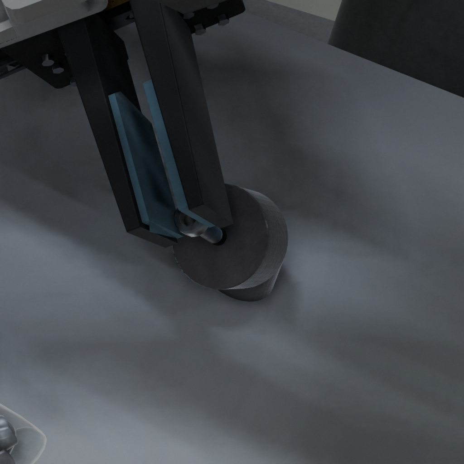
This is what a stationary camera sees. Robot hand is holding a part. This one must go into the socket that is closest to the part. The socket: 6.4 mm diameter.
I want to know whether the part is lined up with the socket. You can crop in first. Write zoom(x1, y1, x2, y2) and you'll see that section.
zoom(140, 190, 240, 290)
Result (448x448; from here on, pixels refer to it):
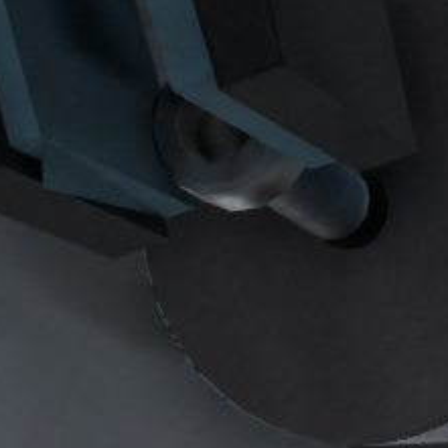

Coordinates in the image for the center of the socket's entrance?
(348, 207)

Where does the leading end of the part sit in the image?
(335, 203)

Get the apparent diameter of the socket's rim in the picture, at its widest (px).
86

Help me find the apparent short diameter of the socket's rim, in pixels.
77

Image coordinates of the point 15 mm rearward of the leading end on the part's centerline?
(268, 158)

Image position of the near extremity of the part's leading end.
(371, 208)

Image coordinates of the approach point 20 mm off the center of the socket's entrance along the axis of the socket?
(227, 193)

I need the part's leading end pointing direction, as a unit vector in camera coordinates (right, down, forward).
[0.28, 0.21, 0.94]

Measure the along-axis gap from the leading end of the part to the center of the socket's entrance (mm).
2.3

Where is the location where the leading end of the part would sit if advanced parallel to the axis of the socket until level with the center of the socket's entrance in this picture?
(347, 205)

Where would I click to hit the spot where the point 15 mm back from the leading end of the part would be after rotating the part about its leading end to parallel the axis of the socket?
(244, 193)

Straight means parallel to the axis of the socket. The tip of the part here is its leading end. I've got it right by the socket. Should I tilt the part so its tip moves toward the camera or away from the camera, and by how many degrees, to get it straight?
Tip toward the camera, 6°

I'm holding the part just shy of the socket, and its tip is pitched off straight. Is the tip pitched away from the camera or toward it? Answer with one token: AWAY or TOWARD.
AWAY

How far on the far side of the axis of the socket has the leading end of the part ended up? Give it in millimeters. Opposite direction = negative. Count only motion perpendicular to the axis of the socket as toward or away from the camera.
0.1

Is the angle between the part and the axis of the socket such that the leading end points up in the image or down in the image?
down

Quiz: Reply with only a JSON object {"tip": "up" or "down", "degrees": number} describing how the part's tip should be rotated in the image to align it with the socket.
{"tip": "up", "degrees": 10}
